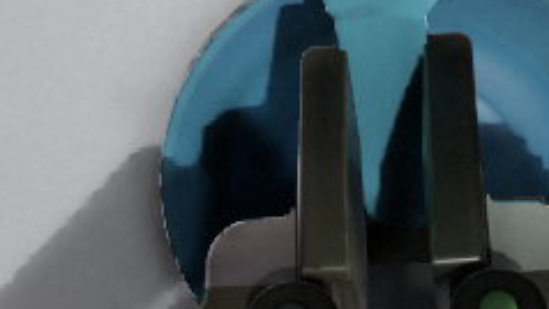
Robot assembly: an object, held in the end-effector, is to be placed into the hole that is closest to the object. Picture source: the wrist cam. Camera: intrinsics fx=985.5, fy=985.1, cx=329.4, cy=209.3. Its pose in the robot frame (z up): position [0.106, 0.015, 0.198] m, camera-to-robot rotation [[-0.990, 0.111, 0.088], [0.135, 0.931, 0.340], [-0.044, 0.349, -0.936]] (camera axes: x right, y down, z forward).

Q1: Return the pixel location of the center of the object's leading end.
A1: x=404, y=222
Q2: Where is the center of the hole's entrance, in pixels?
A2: x=405, y=243
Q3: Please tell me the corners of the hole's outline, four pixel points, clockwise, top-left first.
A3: x=354, y=225, x=456, y=221, x=457, y=261, x=352, y=265
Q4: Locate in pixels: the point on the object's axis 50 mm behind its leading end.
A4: x=381, y=31
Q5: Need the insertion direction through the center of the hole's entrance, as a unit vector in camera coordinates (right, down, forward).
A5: [0.14, 0.61, 0.78]
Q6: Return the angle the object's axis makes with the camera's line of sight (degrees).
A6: 33 deg
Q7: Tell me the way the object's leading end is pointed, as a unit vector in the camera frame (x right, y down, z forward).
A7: [0.13, 0.55, 0.82]
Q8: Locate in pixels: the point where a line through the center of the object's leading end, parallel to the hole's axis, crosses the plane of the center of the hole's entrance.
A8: x=405, y=229
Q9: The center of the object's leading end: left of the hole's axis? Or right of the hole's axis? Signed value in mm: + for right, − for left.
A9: 0.5
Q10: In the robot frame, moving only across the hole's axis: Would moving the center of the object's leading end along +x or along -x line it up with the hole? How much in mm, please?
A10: +x, 0.4 mm
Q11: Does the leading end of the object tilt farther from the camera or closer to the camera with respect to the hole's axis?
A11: Farther
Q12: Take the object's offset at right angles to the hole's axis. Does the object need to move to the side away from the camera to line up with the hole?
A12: No
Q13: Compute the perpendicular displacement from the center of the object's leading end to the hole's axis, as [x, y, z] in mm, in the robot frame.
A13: [0.4, 1.7, 2.7]
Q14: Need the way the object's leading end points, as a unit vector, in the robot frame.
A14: [0.01, 0.81, -0.58]
